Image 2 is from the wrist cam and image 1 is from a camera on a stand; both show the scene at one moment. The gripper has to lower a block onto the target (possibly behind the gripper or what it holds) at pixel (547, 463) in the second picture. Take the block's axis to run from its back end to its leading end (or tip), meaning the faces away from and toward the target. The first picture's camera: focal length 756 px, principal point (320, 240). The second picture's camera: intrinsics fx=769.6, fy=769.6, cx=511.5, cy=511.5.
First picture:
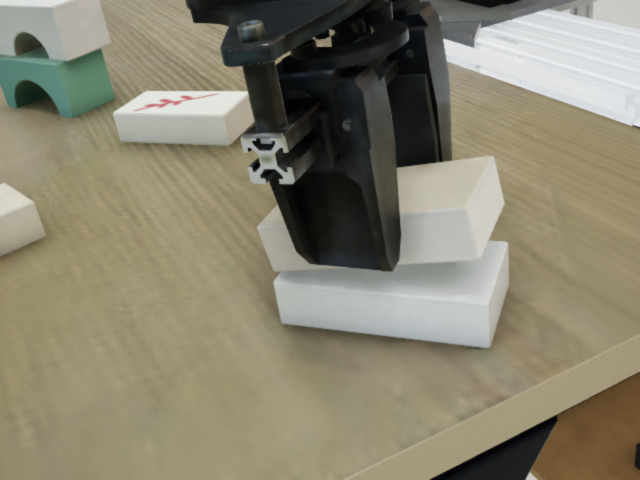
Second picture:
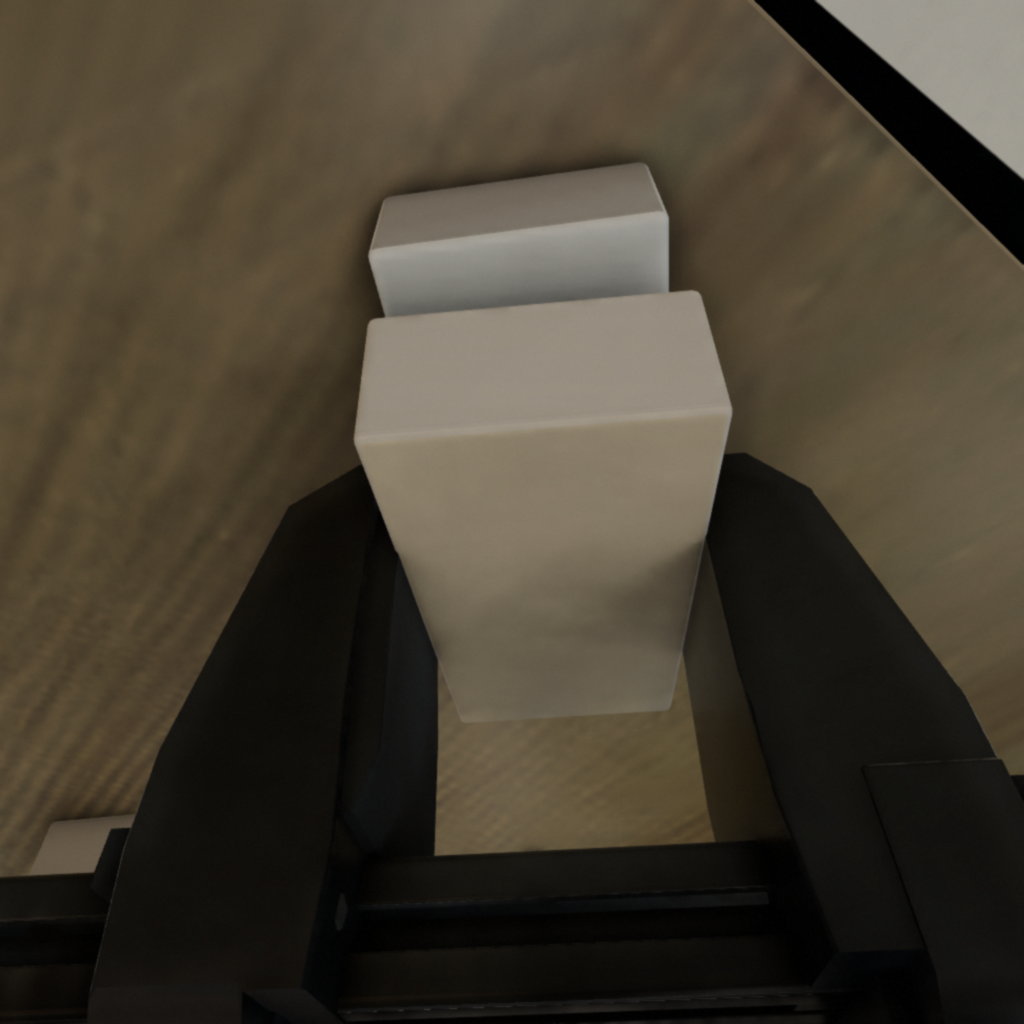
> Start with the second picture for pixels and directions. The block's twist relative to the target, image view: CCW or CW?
CW

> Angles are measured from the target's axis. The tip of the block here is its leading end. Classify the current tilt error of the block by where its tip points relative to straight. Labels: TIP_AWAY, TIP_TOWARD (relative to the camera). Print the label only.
TIP_TOWARD

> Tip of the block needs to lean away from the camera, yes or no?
Yes
